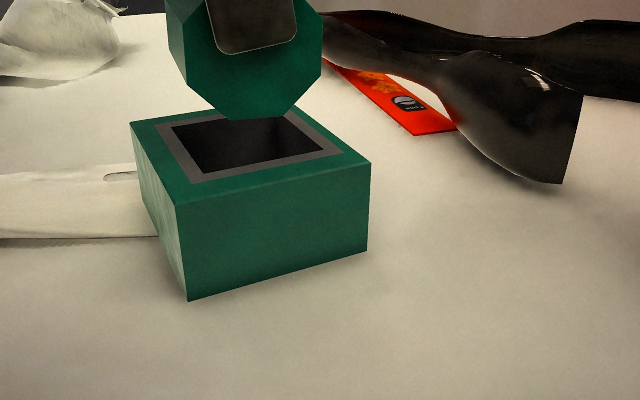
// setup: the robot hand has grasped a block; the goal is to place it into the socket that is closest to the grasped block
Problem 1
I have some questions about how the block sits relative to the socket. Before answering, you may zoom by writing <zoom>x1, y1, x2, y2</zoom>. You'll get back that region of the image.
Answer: <zoom>50, 10, 360, 320</zoom>
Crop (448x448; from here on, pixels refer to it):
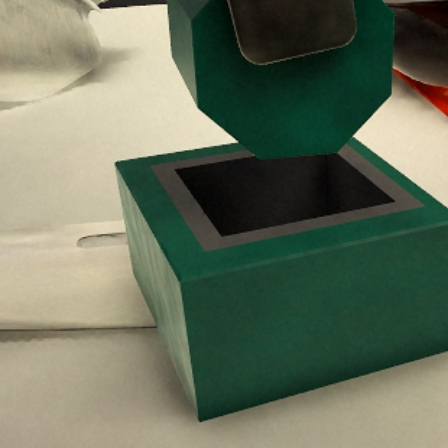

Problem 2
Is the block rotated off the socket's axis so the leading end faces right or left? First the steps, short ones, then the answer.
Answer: Leading end at (276, 125)
10 mm back along its center line: (275, 81)
If it were straight, that would be at (274, 81)
The difference has a component of 1.7 px right
At about 4.64 px/mm, that's 1.7 / 4.64 = 0.4 mm
Its top leans asin(0.4 / 10) = 2° that way, so its leading end points left
Answer: Left

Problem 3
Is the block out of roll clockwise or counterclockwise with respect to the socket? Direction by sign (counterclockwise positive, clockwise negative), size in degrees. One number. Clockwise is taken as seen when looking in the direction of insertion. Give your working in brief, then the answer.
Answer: Across its leading end, its midline runs from (233, 128) to (318, 122)
Matched to the socket, that would run from (235, 130) to (317, 120)
So it's rolled about 6° clockwise
Answer: -6

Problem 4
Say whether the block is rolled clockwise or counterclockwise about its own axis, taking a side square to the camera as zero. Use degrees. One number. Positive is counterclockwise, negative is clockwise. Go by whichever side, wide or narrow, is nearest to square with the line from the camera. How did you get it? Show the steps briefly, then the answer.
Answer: Across its leading end, its midline runs from (233, 128) to (318, 122)
Square to the camera, that would run from (233, 125) to (320, 125)
So it's rolled about 13° counterclockwise
Answer: 13

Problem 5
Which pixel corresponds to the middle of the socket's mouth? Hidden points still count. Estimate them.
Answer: (280, 184)

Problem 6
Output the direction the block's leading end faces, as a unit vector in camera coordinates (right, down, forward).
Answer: [-0.04, 0.87, 0.49]

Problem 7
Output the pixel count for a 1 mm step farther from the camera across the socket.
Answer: 1.7

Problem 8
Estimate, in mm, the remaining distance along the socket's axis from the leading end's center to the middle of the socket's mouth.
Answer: 14.5 mm

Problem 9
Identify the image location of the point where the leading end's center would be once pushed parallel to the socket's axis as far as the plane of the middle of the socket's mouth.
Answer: (280, 185)

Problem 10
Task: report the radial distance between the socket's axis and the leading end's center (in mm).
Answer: 0.5 mm
